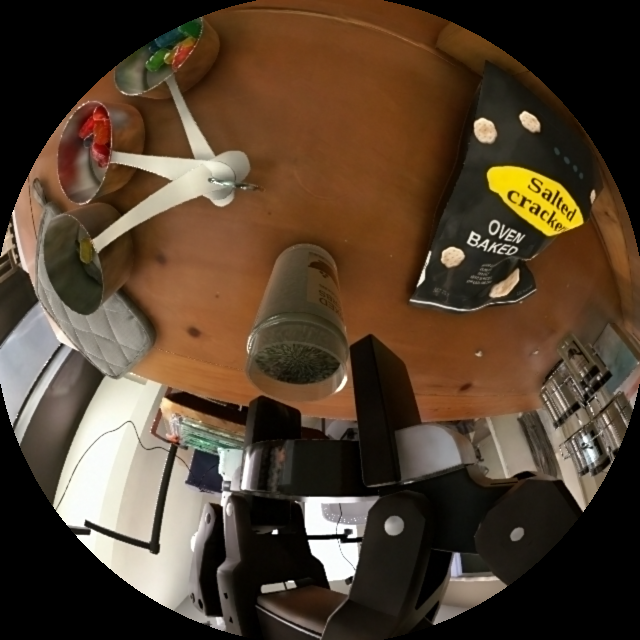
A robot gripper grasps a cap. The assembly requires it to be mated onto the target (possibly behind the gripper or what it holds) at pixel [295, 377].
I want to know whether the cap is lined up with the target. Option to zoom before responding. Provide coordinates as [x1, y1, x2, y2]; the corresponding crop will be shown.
[190, 260, 460, 530]
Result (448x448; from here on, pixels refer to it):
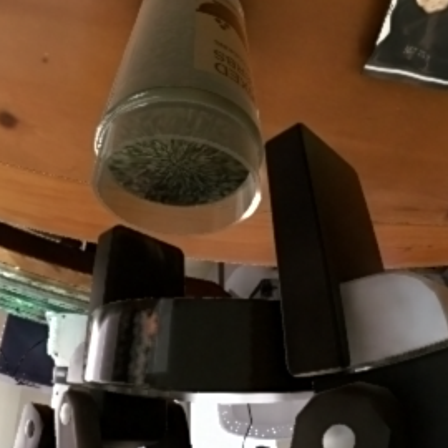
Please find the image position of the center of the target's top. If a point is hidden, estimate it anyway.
(175, 195)
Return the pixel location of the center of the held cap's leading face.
(220, 333)
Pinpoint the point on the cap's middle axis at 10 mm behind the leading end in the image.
(218, 387)
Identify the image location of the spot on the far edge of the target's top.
(177, 237)
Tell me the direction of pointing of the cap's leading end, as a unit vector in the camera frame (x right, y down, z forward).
[0.03, -0.67, 0.75]
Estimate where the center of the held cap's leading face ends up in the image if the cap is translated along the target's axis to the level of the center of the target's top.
(217, 185)
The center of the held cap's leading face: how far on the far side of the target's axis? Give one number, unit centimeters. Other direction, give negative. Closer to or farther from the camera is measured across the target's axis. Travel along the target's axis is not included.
-0.45
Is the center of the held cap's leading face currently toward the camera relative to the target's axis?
Yes
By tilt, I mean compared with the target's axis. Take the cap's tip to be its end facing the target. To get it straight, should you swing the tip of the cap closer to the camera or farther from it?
farther
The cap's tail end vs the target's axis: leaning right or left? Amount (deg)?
Left, 2°
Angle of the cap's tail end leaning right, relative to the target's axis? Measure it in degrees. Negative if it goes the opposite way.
-2
